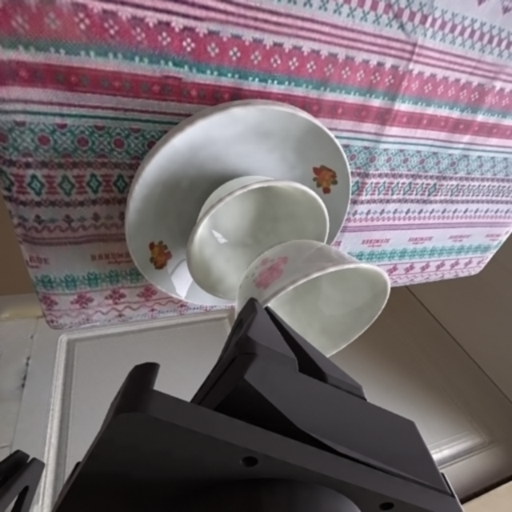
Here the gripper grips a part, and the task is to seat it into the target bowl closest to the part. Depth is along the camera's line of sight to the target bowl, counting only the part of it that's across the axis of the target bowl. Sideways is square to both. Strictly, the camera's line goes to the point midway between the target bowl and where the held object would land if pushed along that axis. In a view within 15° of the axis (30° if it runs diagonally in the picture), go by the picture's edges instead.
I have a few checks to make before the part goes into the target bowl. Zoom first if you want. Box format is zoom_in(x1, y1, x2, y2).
zoom_in(100, 110, 410, 420)
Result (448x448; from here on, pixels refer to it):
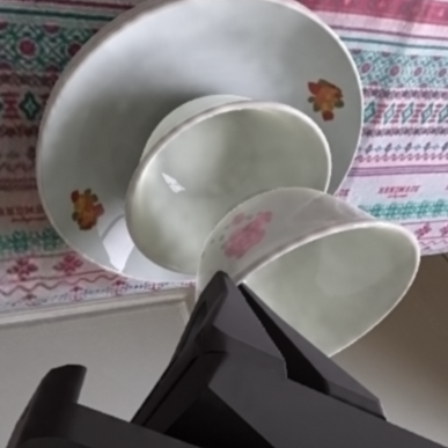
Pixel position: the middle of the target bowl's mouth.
[234, 200]
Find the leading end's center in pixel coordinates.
[259, 228]
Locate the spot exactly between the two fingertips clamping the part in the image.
[220, 286]
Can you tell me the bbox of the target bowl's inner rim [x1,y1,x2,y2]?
[132, 108, 326, 271]
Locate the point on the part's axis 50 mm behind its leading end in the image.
[306, 307]
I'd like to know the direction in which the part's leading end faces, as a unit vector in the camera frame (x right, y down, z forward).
[-0.36, -0.66, 0.66]
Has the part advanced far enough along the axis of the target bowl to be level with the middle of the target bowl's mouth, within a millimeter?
No
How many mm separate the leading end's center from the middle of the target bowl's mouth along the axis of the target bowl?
11.0 mm
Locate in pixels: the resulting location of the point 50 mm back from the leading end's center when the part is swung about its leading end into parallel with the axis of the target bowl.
[302, 304]
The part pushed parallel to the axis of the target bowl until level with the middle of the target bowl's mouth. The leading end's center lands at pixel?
[252, 214]
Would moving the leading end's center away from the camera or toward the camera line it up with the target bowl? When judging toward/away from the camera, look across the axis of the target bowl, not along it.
Toward
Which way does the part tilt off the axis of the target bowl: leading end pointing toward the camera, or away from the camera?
Toward
